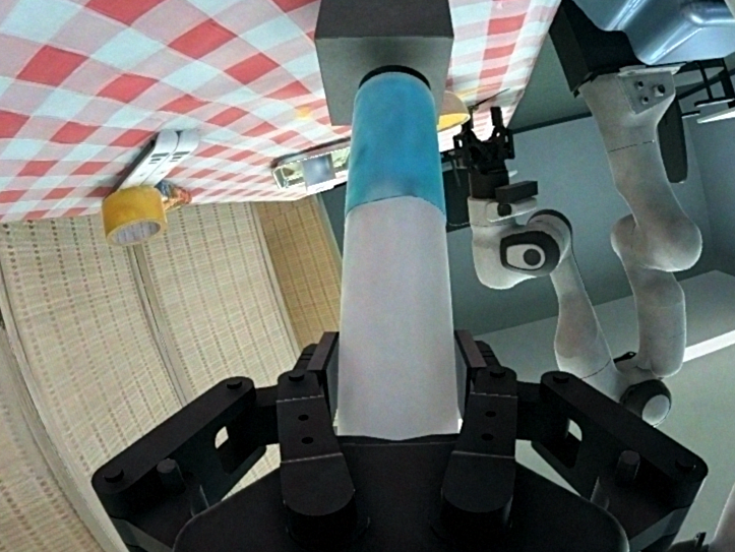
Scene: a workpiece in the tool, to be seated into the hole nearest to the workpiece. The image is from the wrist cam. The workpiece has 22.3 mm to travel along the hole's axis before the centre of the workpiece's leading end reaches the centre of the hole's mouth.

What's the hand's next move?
Tilt the workpiece's tail end 10° away from the camera, pivoting on its leading end. Move the workpiece 15.6 mm away from the camera. Then slide it straight in.

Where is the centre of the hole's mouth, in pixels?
(394, 90)

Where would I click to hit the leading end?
(394, 100)

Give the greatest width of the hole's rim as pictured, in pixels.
73 px

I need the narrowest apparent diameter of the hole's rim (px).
47 px

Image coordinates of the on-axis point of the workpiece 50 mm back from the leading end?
(394, 164)

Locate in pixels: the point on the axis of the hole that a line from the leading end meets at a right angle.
(394, 117)

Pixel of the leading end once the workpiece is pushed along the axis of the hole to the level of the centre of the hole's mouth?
(393, 73)
